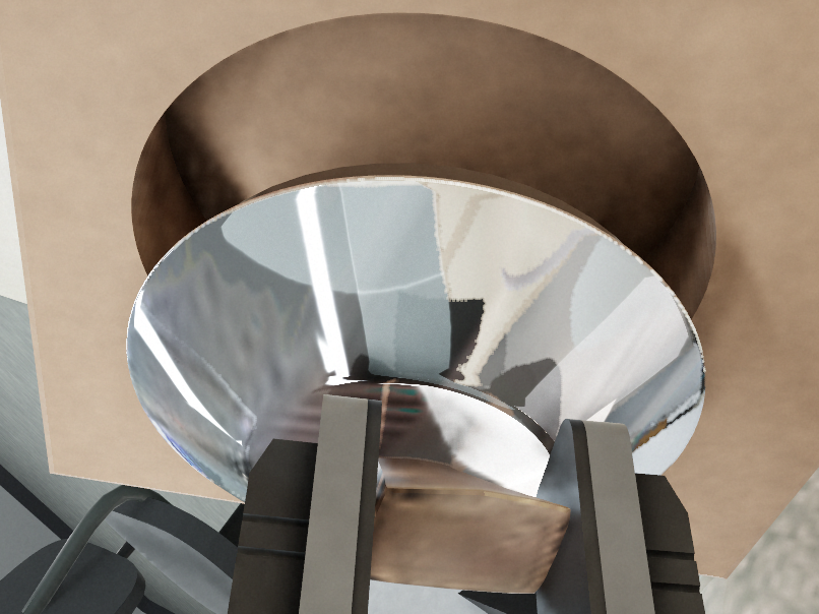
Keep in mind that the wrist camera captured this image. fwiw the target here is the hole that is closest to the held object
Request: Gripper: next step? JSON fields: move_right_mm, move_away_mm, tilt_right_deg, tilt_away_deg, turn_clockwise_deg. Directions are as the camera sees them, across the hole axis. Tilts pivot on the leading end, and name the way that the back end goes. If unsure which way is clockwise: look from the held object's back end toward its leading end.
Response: {"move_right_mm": -0.8, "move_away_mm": -8.7, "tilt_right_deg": 0, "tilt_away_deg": 1, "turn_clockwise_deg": 0}
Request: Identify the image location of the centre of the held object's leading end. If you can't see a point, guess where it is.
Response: [417, 356]
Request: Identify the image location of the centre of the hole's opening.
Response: [420, 261]
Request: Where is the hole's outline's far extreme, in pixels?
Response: [404, 428]
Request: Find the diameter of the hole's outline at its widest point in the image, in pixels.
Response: 585
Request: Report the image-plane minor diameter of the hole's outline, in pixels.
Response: 413
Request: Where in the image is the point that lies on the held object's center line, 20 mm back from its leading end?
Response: [405, 471]
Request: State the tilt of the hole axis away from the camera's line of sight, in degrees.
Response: 46
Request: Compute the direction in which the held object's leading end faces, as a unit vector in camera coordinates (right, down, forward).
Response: [0.07, -0.78, 0.62]
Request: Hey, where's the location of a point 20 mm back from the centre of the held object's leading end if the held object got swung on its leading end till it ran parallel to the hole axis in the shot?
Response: [405, 473]
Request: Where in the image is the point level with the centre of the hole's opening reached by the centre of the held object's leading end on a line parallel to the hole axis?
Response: [422, 302]
